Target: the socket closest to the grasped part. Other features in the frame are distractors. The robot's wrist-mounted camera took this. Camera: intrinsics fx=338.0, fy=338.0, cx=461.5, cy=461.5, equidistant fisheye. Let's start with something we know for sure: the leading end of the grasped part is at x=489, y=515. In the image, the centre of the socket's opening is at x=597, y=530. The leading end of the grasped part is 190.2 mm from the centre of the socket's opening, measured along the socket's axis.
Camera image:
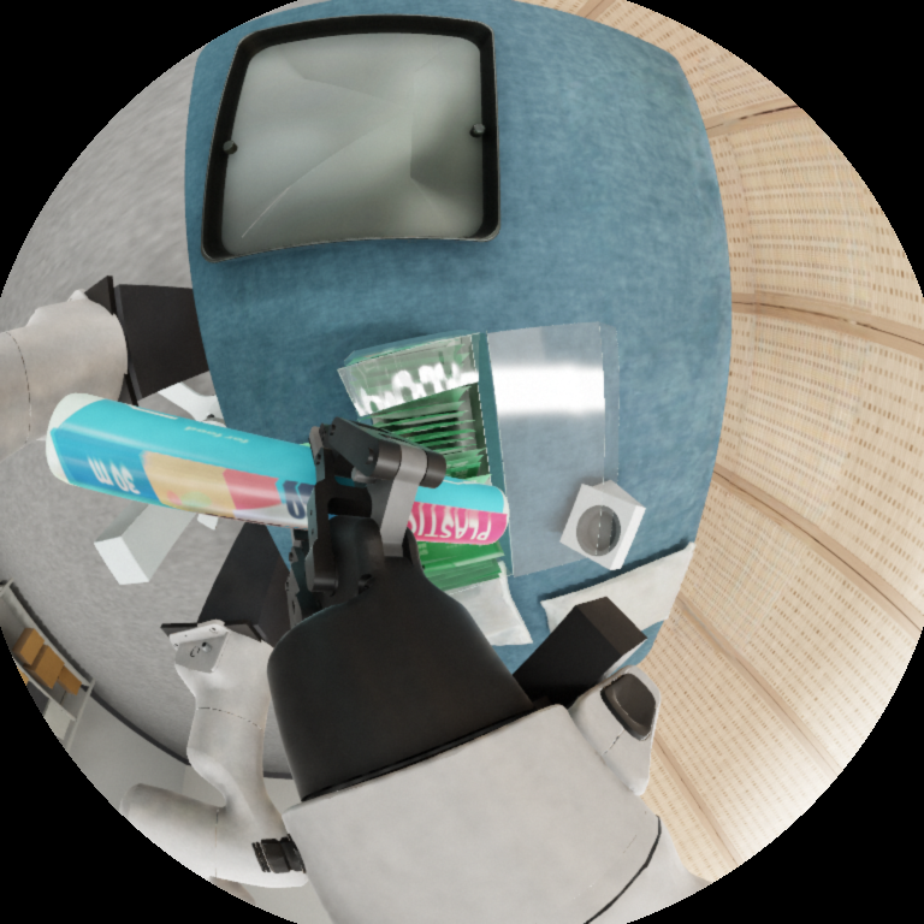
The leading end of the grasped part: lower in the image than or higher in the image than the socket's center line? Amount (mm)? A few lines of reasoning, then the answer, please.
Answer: Leading end at x=489, y=515, socket at x=597, y=530
Gap along the axis ≈ 190.2 mm
Pushed straight in, it lands at x=601, y=528
Its miss has a component of 2.1 px up in the image
Scale that way ≈ 0.83 px/mm
Offset = 2.1 / 0.83 = 2.5 mm
=> Higher, 2.5 mm
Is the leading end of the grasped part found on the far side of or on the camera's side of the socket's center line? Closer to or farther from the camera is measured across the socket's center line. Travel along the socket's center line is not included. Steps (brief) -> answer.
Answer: Leading end at x=489, y=515, socket at x=597, y=530
Gap along the axis ≈ 190.2 mm
Pushed straight in, it lands at x=601, y=528
Its miss has a component of 4.0 px towards the camera
Scale that way ≈ 0.72 px/mm
Offset = 4.0 / 0.72 = 5.6 mm
=> Camera's side
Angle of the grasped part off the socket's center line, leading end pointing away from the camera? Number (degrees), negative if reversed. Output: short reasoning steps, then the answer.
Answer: Leading end at x=489, y=515
50 mm back along its center line: x=436, y=508
If it were straight, that would be at x=436, y=507
The difference has a component of 0.3 px towards the camera
At about 0.83 px/mm, that's 0.3 / 0.83 = 0.4 mm
Its back end leans asin(0.4 / 50) = 0° that way
=> 0
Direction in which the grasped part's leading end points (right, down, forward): [0.77, 0.19, 0.61]
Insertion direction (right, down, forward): [0.77, 0.20, 0.61]
